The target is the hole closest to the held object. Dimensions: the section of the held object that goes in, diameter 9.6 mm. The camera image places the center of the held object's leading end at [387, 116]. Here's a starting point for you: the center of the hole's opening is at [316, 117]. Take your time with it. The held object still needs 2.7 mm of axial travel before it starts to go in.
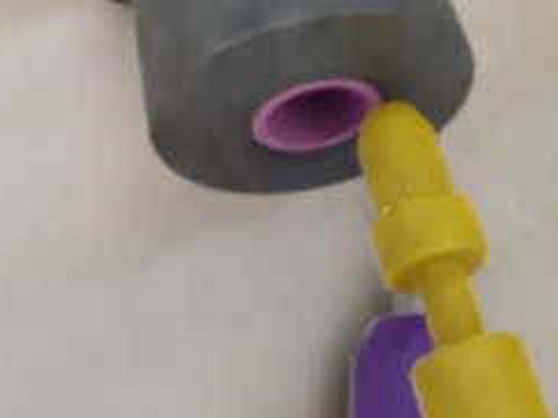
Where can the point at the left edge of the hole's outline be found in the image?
[265, 131]

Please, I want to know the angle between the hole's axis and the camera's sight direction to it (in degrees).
60.2

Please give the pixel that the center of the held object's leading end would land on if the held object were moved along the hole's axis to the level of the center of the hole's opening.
[380, 94]

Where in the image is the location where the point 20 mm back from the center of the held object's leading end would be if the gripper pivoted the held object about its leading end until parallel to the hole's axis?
[448, 303]

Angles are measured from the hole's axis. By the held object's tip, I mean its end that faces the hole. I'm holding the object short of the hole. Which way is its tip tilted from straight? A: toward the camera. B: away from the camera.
B

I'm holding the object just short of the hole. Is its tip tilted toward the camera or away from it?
Away from the camera.

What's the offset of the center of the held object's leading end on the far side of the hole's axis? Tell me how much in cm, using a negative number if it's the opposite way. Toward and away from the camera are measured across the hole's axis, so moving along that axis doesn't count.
-0.1

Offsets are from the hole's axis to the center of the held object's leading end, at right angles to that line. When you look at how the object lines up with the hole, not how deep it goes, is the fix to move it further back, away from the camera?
Yes

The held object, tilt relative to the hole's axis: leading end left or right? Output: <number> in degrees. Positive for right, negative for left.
0.3
